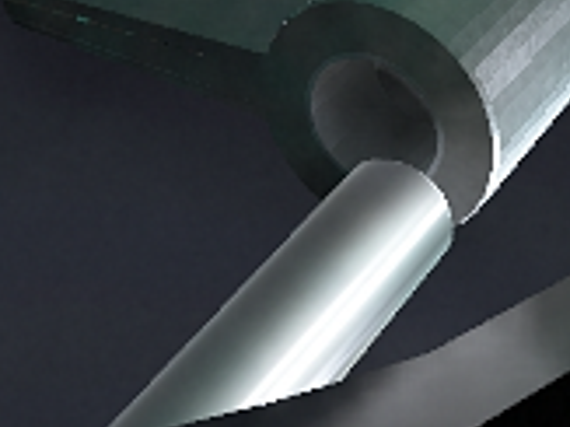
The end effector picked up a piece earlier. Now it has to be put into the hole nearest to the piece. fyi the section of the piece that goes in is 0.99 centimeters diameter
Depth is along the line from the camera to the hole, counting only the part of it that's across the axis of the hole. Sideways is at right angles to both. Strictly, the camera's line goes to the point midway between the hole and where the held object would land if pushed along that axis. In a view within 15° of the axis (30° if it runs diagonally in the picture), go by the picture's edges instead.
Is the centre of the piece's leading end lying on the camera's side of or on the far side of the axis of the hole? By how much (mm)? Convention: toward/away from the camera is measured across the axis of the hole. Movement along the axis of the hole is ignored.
3 mm to the far side
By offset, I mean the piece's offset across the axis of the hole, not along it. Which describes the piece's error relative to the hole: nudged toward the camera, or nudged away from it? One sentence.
It's nudged away from the camera.
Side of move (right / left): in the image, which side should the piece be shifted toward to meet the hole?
Left
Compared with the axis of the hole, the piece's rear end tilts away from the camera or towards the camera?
Away
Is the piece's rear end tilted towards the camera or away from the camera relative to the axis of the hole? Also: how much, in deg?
5 degrees away
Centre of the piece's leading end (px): (404, 203)
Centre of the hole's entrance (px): (372, 124)
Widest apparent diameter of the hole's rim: 144 px
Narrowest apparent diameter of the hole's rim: 107 px
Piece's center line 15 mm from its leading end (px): (304, 317)
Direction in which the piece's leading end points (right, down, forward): [0.53, -0.57, 0.63]
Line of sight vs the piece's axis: 49 degrees
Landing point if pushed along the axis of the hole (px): (412, 196)
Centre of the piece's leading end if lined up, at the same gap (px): (365, 131)
